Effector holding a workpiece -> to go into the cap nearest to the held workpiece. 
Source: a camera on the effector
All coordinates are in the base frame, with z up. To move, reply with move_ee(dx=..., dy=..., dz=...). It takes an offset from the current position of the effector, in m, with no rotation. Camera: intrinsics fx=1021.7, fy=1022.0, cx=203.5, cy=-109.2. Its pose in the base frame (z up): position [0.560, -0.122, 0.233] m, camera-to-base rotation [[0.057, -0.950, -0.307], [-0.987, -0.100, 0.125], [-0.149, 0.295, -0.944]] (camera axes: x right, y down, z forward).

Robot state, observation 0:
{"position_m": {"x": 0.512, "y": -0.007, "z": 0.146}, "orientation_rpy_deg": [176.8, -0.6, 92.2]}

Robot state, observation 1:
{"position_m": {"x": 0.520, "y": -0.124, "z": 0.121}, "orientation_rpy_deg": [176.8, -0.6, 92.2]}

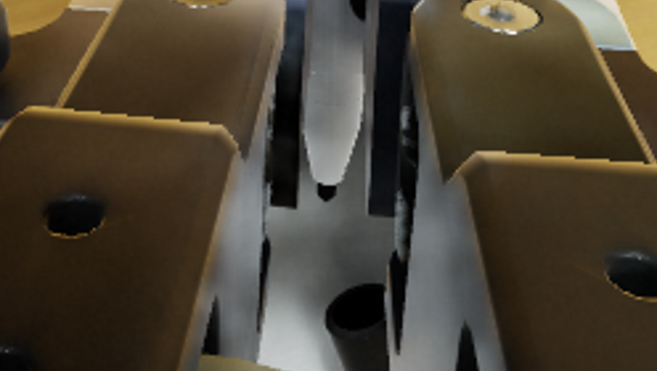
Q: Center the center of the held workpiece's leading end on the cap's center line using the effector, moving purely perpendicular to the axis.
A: move_ee(dx=0.000, dy=0.000, dz=0.004)
